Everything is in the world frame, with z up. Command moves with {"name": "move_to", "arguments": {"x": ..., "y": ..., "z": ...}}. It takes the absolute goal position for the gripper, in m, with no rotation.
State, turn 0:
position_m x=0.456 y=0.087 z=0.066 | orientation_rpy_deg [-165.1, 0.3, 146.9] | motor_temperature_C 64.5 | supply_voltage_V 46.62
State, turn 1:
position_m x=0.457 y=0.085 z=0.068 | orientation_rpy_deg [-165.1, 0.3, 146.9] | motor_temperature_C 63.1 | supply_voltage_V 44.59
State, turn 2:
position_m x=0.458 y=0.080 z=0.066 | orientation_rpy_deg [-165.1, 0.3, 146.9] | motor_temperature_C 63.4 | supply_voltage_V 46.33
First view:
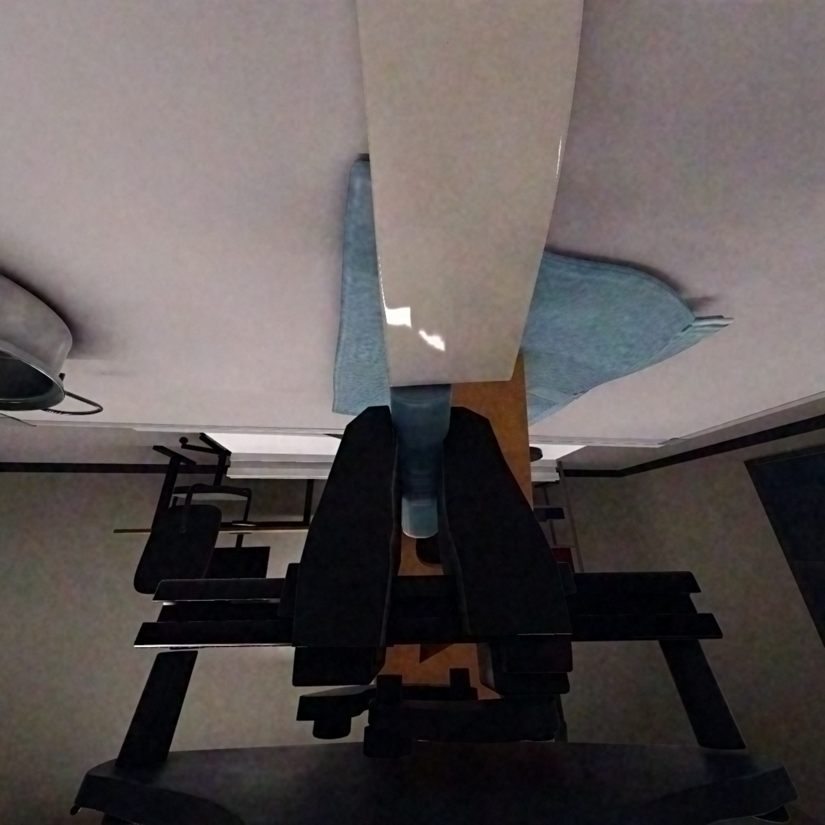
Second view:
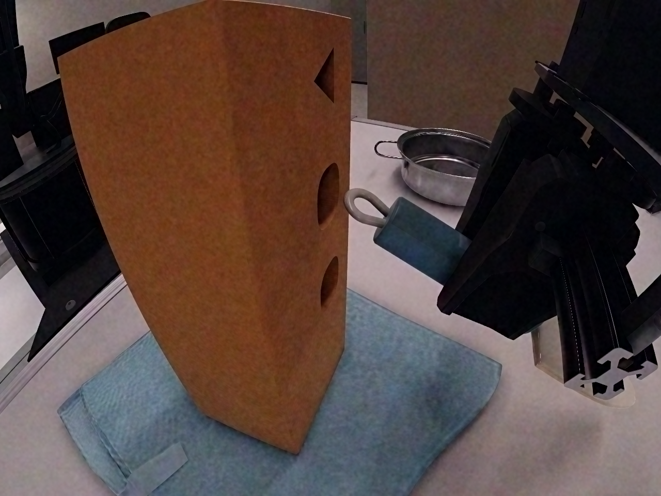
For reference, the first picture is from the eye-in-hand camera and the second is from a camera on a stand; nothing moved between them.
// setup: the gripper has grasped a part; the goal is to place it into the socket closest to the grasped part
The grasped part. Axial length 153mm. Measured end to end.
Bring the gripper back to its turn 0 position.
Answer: {"name": "move_to", "arguments": {"x": 0.456, "y": 0.087, "z": 0.066}}
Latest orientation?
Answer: [-165.1, 0.3, 146.9]
